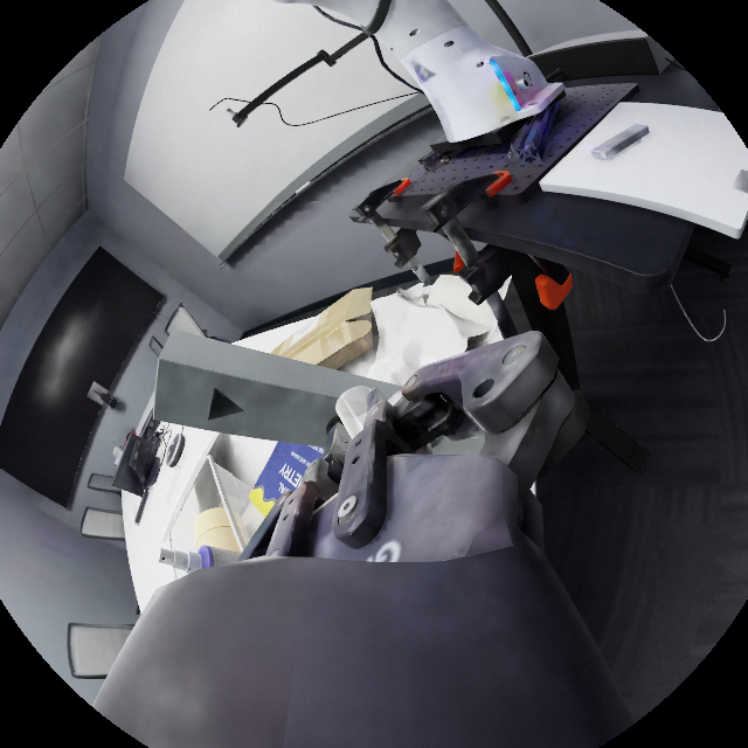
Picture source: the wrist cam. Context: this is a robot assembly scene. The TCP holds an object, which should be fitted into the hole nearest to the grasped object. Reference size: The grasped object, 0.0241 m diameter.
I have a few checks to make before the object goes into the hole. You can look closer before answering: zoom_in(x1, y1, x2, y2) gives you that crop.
zoom_in(300, 320, 440, 460)
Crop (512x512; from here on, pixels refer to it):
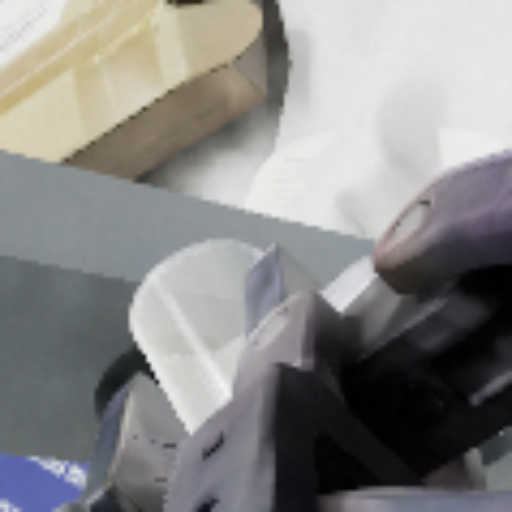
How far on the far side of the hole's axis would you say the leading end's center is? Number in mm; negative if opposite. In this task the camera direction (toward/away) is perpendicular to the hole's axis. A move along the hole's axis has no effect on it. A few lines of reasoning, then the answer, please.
Leading end at (203, 302), hole at (166, 391)
Gap along the axis ≈ 4.1 mm
Pushed straight in, it lands at (195, 287)
Its miss has a component of 80.4 px closer to the camera
Scale that way ≈ 4.44 px/mm
Offset = 80.4 / 4.44 = 18.1 mm
Final answer: -18.1
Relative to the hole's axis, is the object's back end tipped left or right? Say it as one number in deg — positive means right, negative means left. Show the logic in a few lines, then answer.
Leading end at (203, 302)
10 mm back along its center line: (227, 342)
If it were straight, that would be at (225, 340)
The difference has a component of 0.8 px right
At about 6.68 px/mm, that's 0.8 / 6.68 = 0.1 mm
Its back end leans asin(0.1 / 10) = 1° that way, so its leading end points left
Final answer: 1
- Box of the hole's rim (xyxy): [94, 332, 236, 446]
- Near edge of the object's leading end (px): (179, 250)
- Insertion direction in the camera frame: [-0.37, -0.51, 0.78]
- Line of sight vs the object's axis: 45°
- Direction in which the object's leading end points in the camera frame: [-0.40, -0.55, 0.74]
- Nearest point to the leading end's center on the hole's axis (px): (174, 407)
